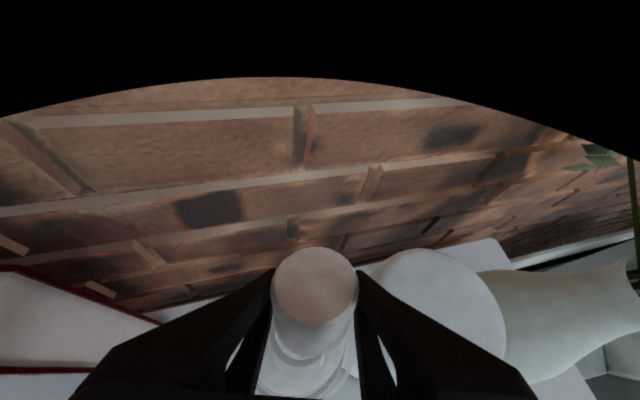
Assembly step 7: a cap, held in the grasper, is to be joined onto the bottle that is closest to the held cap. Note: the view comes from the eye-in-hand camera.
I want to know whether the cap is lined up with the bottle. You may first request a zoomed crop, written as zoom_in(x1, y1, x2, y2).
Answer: zoom_in(250, 260, 390, 400)
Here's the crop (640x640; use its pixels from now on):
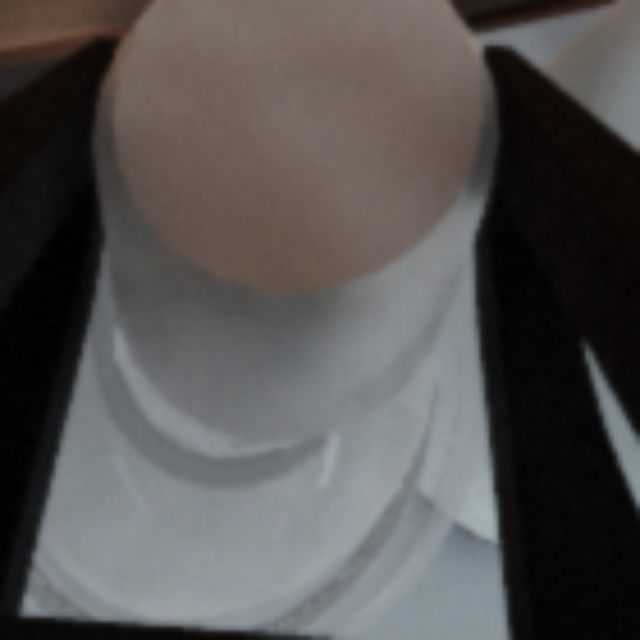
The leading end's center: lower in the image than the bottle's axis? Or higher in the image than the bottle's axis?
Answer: higher
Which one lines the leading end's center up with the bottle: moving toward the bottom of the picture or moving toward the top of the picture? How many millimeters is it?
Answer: down, 2 mm
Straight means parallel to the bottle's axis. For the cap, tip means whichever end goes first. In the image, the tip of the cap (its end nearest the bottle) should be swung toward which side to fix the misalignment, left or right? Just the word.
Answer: left
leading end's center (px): (286, 241)
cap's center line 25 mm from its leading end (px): (296, 122)
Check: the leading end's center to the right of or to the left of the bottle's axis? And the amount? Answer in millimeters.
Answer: right, 2 mm
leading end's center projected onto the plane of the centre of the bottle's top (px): (278, 254)
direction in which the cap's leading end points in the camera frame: [-0.06, 0.72, 0.69]
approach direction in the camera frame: [-0.14, 0.53, 0.83]
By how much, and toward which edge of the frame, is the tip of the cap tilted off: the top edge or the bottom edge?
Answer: 14° toward the bottom edge
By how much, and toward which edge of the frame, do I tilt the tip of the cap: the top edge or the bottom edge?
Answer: 14° toward the top edge
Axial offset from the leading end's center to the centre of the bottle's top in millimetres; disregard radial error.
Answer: Can't tell exactly when looking along the axis: probably 0 to 11 mm. A look from the side would settle it.
